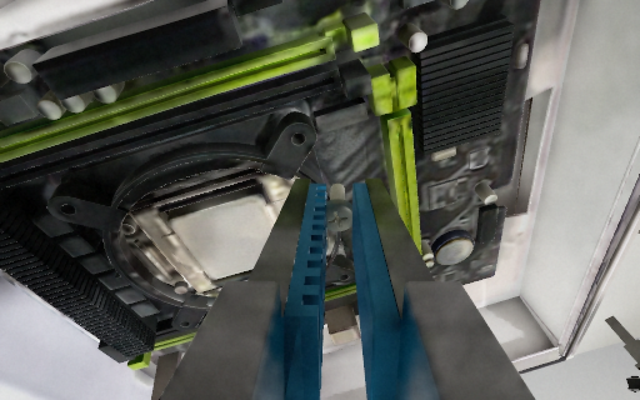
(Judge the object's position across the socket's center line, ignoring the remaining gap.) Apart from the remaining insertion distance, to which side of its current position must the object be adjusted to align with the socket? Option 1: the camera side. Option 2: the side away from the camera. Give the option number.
1

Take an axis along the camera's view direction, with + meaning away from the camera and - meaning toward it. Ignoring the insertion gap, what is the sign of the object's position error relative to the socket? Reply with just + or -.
+

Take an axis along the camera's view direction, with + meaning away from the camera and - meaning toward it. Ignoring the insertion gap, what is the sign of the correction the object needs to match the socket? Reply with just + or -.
-

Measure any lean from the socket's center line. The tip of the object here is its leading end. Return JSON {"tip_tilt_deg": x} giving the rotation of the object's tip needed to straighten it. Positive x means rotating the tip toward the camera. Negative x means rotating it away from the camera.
{"tip_tilt_deg": 13}

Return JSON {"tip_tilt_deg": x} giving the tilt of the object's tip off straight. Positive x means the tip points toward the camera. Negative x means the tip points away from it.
{"tip_tilt_deg": -13}

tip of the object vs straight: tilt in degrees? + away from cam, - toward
+13°

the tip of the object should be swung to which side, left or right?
left

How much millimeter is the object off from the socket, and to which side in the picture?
7 mm to the right

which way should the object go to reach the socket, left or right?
left

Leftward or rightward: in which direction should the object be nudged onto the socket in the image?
Leftward
